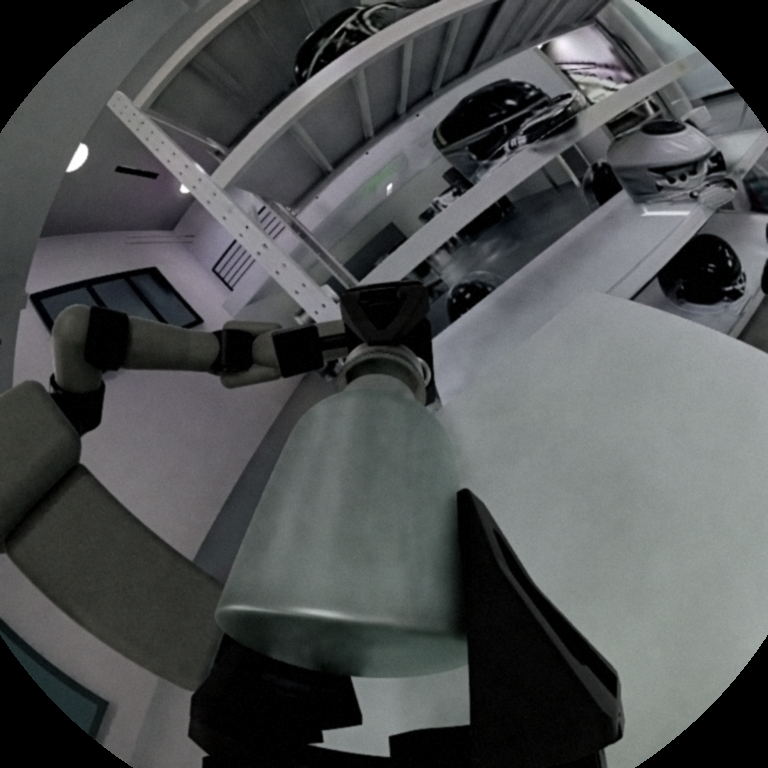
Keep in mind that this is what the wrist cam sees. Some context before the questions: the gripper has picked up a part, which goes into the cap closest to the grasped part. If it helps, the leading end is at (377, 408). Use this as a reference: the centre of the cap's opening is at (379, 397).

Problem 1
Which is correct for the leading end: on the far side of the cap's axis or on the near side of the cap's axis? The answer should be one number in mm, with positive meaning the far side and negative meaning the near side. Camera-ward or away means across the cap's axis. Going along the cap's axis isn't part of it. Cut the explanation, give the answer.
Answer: +3.4
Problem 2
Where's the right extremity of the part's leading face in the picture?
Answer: (416, 413)
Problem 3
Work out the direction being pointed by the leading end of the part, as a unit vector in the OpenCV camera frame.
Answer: [0.05, -0.47, 0.88]
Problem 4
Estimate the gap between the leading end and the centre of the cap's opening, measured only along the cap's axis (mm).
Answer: 7.3
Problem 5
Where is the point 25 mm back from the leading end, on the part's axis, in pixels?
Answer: (374, 437)
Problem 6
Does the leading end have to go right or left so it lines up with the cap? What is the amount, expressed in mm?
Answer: 0.3 mm right
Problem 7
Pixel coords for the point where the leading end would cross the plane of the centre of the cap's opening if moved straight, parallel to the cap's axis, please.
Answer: (378, 402)
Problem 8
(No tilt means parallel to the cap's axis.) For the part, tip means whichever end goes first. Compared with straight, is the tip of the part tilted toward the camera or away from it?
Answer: The tip is tilted 3.6° toward the camera.
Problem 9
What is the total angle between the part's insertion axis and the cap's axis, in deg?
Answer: 3.6
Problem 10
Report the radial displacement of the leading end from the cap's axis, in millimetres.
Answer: 3.4
